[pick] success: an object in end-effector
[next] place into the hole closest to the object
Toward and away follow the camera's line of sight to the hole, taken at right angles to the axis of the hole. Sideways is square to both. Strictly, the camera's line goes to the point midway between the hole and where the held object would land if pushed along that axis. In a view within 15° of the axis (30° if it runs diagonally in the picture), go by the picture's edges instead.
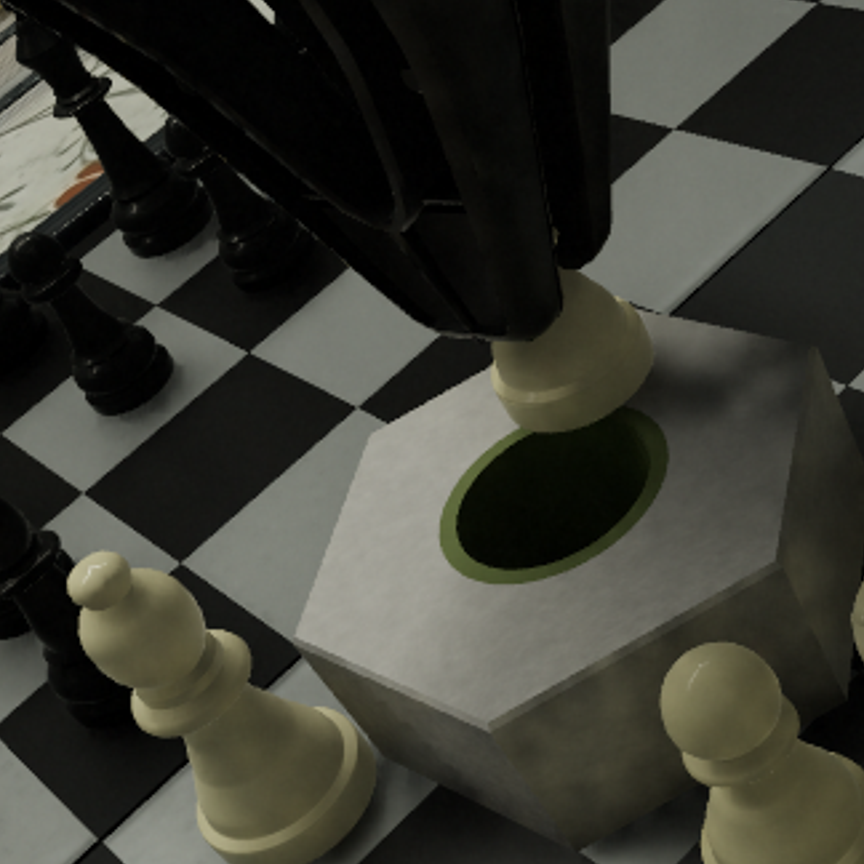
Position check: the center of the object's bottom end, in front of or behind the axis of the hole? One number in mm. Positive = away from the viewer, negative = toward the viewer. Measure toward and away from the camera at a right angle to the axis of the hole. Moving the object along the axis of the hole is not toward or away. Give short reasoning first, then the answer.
Lower end at (580, 378), hole at (552, 491)
Gap along the axis ≈ 0.0 mm
Pushed straight in, it lands at (580, 379)
Its miss has a component of 83.3 px away from the viewer
Scale that way ≈ 6.36 px/mm
Offset = 83.3 / 6.36 = 13.1 mm
=> +13.1

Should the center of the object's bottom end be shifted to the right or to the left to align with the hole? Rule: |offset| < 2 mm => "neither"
Left

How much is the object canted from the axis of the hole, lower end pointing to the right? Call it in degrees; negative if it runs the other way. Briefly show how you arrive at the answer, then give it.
Lower end at (580, 378)
10 mm back along its center line: (535, 294)
If it were straight, that would be at (535, 294)
The difference has a component of 0.5 px to the right
At about 11.17 px/mm, that's 0.5 / 11.17 = 0.0 mm
Its back end leans asin(0.0 / 10) = 0° that way
=> 0

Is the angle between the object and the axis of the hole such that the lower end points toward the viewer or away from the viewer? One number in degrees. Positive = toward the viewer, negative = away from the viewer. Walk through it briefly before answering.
If it were straight, the object would be seen about 57° from end-on
It's seen about 57° from end-on
Its back end leans 57 - 57 = 0°
=> 0
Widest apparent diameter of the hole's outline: 212 px
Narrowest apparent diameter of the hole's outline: 126 px
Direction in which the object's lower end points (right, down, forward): [0.34, 0.62, 0.71]
